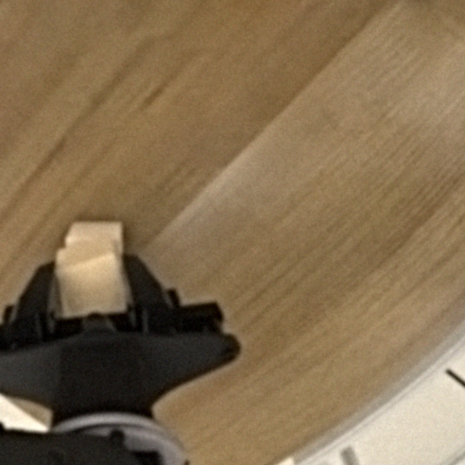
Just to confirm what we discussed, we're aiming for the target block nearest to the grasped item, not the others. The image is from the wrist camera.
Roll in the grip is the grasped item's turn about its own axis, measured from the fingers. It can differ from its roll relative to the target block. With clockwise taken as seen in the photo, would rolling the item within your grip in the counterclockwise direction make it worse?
Yes
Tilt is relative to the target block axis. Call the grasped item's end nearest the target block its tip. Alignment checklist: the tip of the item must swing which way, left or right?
right
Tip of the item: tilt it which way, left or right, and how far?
7° to the right
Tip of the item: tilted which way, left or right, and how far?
7° to the left
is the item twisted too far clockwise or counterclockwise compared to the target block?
counterclockwise
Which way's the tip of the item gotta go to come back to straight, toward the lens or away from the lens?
Toward
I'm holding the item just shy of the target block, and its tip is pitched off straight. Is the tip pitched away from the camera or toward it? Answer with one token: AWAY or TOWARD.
AWAY
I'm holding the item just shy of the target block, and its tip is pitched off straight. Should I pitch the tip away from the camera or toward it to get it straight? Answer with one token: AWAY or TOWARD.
TOWARD
